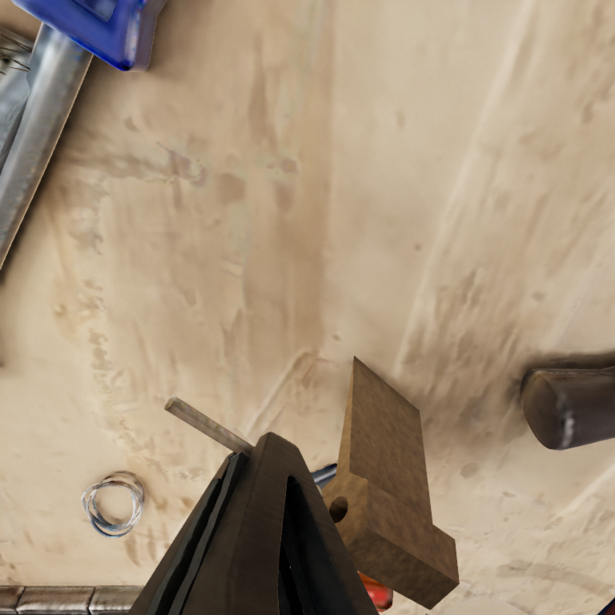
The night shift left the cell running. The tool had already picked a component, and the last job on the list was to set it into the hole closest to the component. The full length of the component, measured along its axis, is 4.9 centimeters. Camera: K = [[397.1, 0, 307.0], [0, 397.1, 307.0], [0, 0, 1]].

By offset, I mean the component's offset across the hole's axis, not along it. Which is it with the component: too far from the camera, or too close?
Too close to the camera, 9 mm.
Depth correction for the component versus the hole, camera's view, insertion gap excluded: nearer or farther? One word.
farther
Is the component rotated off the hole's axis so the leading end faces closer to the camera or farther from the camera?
Farther
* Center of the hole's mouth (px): (338, 509)
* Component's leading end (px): (322, 498)
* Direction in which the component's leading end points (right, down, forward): [0.64, 0.61, 0.47]
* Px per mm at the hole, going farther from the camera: 2.4
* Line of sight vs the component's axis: 45°
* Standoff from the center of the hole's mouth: 14 mm
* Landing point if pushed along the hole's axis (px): (358, 520)
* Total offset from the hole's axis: 9 mm
